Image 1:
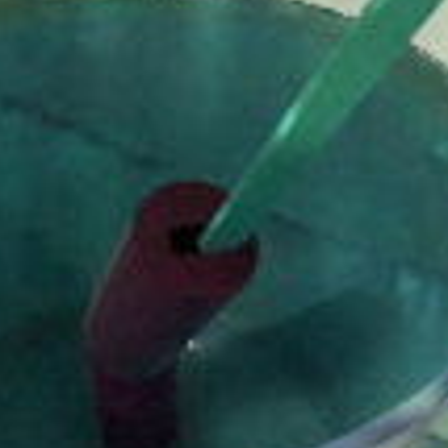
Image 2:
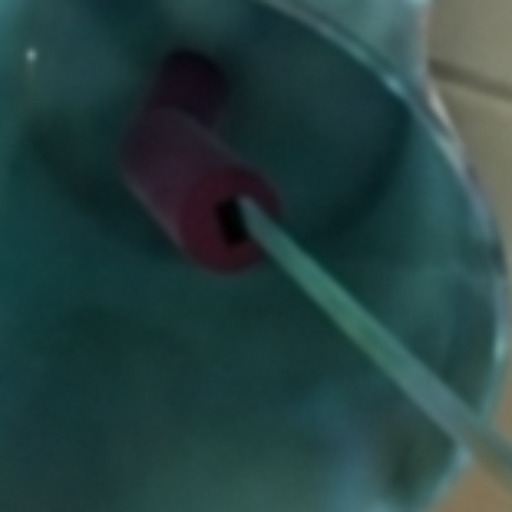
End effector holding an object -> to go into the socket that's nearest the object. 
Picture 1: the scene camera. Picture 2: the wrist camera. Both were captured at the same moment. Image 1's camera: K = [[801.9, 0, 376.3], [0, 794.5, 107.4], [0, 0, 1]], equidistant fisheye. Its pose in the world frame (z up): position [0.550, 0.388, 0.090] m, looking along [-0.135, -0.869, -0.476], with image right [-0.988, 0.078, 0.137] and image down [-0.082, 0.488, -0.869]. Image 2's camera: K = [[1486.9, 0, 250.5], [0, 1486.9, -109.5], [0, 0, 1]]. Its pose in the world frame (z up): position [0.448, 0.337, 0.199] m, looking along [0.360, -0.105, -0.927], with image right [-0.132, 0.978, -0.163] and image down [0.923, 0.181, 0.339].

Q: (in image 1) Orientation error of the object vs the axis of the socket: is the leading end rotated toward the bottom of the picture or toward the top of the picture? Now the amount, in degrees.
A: Up, 1°
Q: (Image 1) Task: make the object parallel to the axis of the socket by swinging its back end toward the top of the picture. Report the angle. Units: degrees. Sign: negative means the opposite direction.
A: 1
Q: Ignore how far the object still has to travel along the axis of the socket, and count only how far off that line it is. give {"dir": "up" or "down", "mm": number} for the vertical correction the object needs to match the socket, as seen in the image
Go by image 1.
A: {"dir": "up", "mm": 1.2}
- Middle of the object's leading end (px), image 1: (219, 244)
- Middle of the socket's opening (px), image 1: (197, 238)
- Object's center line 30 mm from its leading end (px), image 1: (346, 89)
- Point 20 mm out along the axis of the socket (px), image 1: (263, 147)
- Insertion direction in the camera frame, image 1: [-0.46, 0.52, 0.72]
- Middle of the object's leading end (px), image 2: (247, 213)
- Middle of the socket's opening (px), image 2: (231, 222)
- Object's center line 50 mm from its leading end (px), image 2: (409, 360)
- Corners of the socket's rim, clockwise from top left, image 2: (214, 206), (235, 197), (248, 238), (227, 247)
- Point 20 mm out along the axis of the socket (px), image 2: (281, 271)
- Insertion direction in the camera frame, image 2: [-0.30, -0.08, 0.95]
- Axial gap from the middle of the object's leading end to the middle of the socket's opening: 2.4 mm
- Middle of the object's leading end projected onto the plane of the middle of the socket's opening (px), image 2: (241, 208)
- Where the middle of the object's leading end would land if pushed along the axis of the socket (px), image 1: (212, 253)
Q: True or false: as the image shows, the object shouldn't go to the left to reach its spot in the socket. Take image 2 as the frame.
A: False
